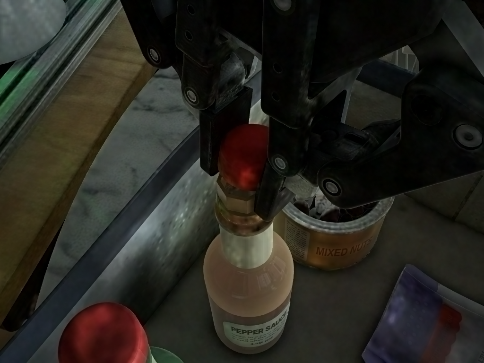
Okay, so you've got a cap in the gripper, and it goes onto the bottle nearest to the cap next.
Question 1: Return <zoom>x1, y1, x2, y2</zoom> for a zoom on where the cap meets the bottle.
<zoom>190, 130, 320, 260</zoom>
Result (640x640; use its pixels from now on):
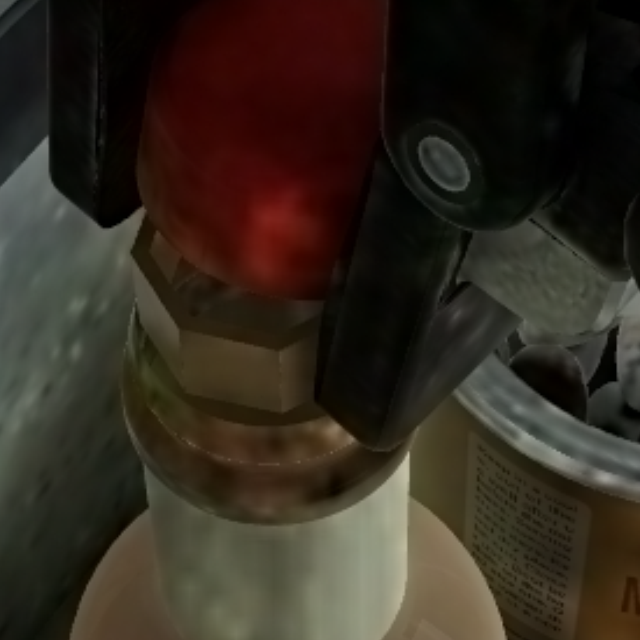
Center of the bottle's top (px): (261, 238)
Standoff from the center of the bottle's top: 2 mm
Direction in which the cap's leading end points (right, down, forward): [-0.07, 0.58, 0.81]
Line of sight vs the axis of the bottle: 35 degrees
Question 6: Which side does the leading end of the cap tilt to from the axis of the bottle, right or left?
Left
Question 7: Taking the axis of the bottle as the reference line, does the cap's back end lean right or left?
Right
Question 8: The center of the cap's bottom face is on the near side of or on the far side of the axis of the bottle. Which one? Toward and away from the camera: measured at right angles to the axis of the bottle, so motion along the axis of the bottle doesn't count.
Far side
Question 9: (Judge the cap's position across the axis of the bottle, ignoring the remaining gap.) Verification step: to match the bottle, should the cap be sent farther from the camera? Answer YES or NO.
NO
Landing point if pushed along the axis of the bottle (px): (299, 194)
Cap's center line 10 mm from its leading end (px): (309, 100)
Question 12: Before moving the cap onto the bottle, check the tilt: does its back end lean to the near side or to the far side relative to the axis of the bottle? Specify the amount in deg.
Far side, 1 degree
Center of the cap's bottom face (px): (299, 180)
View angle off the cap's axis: 38 degrees
